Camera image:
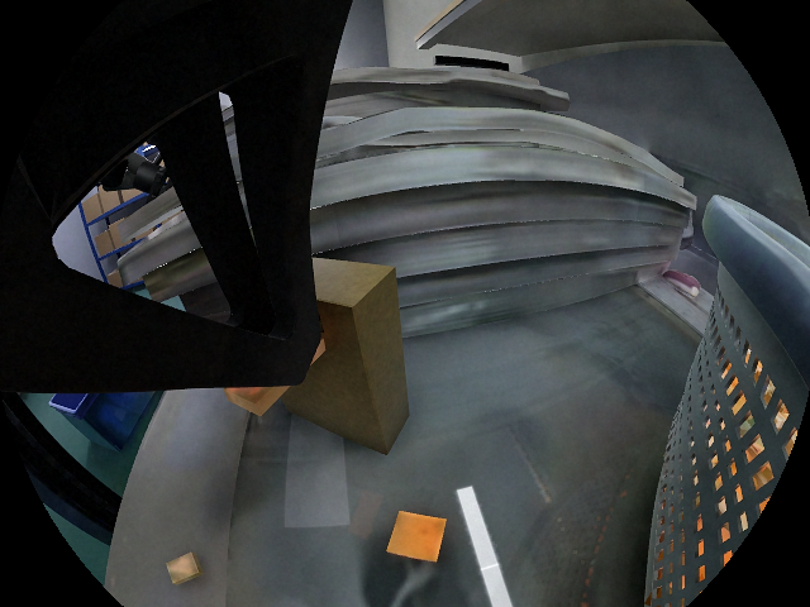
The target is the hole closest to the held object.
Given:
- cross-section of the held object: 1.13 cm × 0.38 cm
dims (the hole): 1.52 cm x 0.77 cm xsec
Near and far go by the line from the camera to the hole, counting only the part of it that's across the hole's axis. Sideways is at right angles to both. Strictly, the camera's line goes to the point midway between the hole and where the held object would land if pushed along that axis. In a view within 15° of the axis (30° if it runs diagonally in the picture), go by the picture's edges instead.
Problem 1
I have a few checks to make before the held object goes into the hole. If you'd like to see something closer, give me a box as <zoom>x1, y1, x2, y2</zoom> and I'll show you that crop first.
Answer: <zoom>180, 290, 370, 480</zoom>
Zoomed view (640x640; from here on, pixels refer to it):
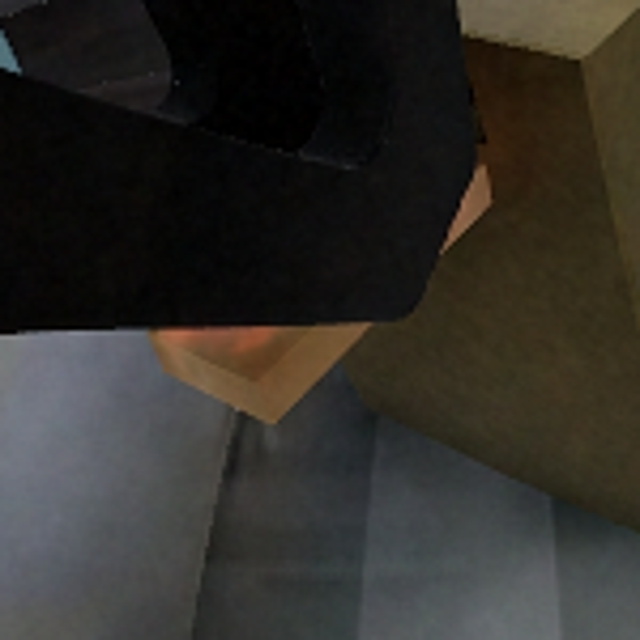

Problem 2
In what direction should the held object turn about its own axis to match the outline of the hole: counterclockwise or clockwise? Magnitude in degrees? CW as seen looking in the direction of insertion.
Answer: 0.2 degrees counterclockwise

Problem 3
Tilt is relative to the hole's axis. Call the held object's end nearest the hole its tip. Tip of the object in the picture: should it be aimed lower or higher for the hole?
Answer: higher

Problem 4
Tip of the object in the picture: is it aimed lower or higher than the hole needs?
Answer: lower

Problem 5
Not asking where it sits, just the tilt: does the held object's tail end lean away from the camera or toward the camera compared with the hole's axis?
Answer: toward

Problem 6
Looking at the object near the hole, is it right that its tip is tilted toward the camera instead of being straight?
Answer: No
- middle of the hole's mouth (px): (410, 90)
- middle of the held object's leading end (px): (433, 172)
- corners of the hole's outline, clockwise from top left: (338, 37), (466, 69), (488, 146), (362, 109)
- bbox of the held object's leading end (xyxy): [378, 142, 491, 203]
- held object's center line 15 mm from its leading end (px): (324, 269)
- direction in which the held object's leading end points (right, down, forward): [0.31, -0.39, 0.87]
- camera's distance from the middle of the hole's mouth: 8.3 cm
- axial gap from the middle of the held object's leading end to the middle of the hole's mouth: 2.2 mm
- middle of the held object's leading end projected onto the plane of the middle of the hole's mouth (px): (449, 156)
